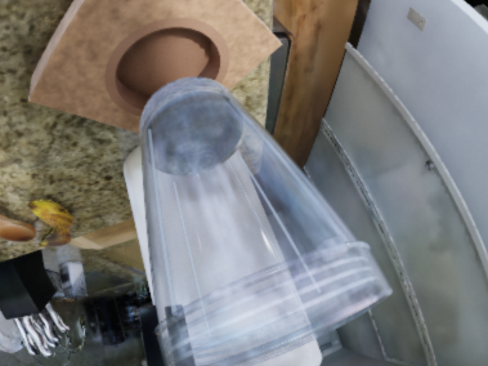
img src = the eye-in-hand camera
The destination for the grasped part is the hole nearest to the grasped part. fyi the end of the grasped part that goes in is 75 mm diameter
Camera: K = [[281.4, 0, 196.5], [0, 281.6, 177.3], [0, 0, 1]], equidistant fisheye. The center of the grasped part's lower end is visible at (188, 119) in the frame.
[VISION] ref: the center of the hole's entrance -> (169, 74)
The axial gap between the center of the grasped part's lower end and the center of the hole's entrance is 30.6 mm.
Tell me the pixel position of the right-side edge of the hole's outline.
(219, 55)
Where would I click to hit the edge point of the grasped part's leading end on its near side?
(172, 80)
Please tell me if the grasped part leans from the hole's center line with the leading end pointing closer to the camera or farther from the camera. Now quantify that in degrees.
14 deg farther
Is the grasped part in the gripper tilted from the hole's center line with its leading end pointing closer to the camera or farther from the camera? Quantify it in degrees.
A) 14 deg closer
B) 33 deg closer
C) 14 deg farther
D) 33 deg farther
C
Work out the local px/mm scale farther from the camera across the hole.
1.0
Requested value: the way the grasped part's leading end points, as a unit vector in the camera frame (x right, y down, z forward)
[-0.27, -0.71, 0.65]
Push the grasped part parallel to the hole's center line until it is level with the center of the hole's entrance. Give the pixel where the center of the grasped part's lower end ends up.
(177, 91)
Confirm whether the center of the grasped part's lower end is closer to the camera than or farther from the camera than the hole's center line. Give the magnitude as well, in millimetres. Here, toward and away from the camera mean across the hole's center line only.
20 mm farther
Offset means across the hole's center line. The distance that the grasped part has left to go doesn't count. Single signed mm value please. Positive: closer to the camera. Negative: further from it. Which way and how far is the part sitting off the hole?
-20
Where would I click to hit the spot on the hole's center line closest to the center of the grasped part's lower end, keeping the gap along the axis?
(180, 101)
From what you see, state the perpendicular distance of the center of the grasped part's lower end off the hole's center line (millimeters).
20
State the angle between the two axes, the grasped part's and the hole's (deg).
14
